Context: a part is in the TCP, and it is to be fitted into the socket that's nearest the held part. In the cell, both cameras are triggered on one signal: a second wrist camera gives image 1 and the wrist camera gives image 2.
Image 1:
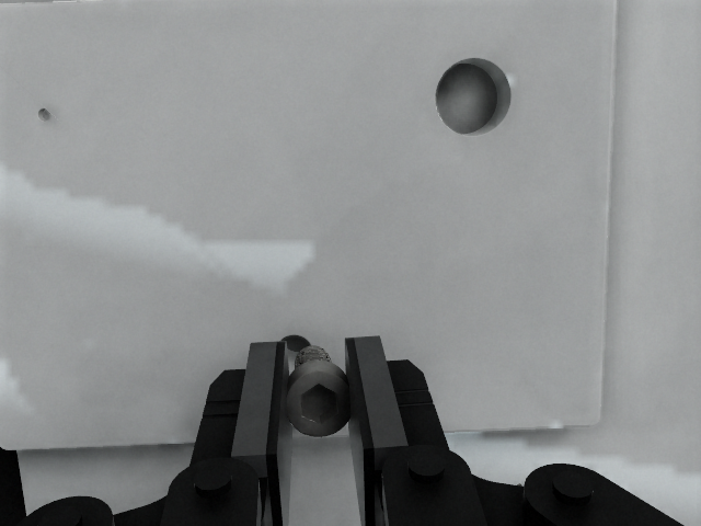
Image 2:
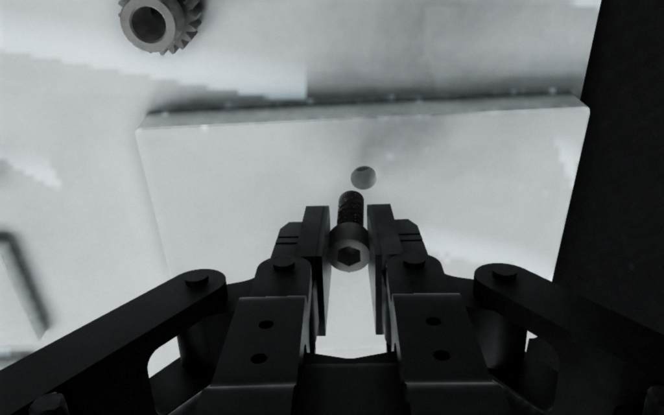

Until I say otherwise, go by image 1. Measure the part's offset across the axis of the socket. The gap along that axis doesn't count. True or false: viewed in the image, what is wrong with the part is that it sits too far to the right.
True

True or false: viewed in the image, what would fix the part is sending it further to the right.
False

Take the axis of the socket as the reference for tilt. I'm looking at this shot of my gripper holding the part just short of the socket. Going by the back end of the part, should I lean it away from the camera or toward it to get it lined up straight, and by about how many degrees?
Away from the camera, 6°

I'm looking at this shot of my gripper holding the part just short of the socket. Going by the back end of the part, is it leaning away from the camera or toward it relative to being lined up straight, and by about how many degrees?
Toward the camera, 6°

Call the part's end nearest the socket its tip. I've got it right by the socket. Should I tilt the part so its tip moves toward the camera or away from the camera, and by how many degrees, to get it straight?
Tip toward the camera, 6°

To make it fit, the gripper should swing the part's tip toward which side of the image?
Right

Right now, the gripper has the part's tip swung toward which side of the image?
Left

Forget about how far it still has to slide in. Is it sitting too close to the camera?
Yes
